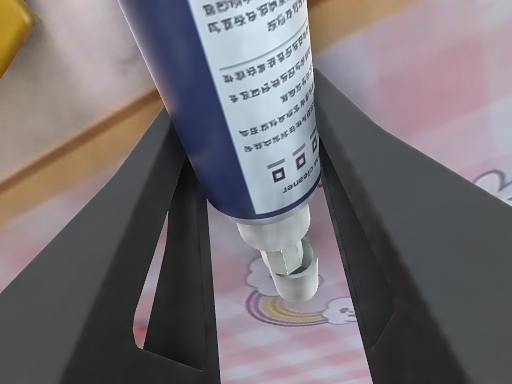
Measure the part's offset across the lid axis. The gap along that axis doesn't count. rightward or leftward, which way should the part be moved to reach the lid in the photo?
rightward
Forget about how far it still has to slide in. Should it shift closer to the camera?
No
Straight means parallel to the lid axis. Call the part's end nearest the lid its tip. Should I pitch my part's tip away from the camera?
Yes.
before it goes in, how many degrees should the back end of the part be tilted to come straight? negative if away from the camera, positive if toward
+2°
